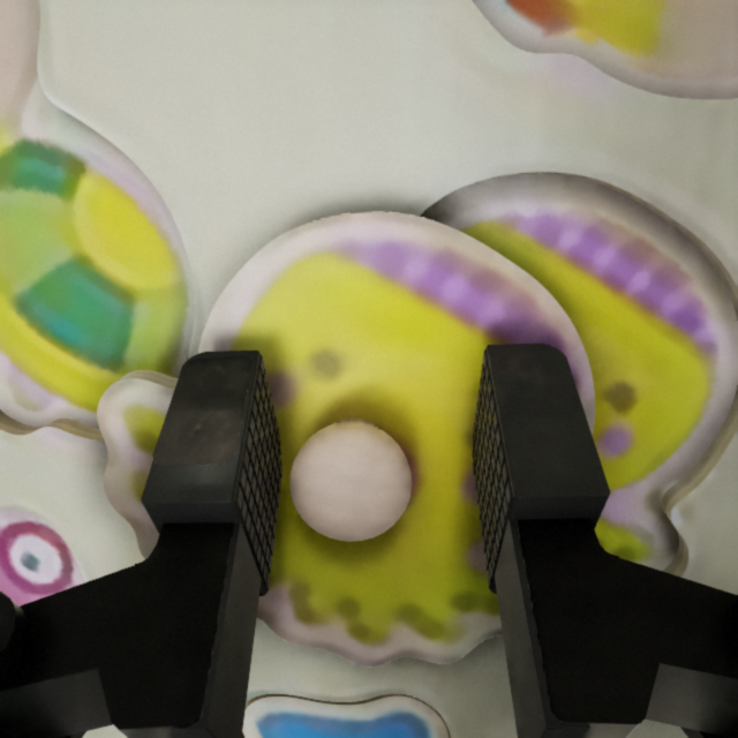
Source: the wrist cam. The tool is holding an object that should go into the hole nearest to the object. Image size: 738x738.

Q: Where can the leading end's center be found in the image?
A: (353, 462)
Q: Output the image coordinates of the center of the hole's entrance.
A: (503, 426)
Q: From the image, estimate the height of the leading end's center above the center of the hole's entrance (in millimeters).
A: 5.2 mm
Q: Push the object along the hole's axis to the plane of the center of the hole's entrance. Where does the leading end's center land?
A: (360, 446)
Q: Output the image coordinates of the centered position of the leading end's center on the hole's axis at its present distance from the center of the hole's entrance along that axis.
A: (506, 442)
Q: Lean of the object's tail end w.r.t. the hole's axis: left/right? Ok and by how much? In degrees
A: right, 7.2°
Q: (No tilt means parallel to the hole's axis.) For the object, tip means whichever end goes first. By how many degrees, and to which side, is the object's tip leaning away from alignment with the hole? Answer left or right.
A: 7.2 degrees, left
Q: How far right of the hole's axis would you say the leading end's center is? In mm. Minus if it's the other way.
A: -18.2
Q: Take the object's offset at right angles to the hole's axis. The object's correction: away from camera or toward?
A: Toward the camera.
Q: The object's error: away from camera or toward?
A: Away from the camera.
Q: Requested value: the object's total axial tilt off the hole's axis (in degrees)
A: 7.2°
